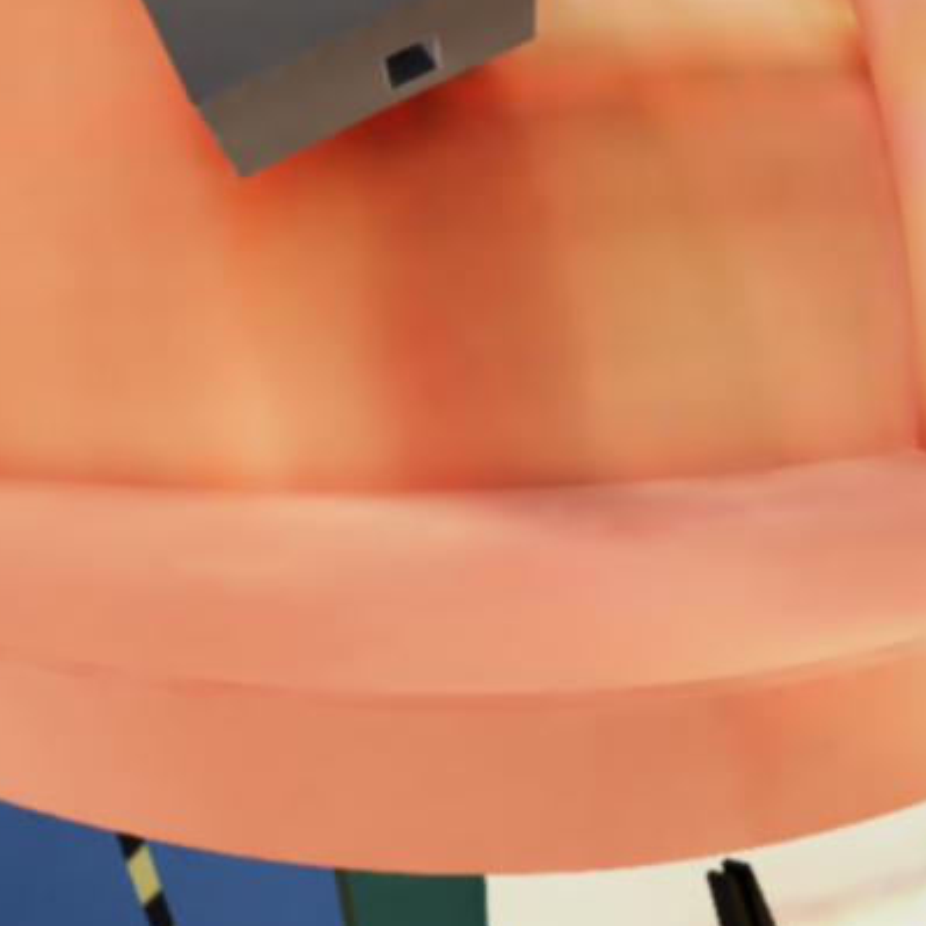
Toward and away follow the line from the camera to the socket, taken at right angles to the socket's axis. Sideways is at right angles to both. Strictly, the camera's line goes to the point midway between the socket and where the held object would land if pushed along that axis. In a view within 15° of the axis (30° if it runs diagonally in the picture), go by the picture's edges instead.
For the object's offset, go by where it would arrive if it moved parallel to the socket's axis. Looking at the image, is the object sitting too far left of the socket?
Yes
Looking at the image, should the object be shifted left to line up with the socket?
No
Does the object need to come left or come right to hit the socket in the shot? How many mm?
Right, 5 mm
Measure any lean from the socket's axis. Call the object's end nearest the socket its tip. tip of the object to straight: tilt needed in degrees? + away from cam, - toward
-7°
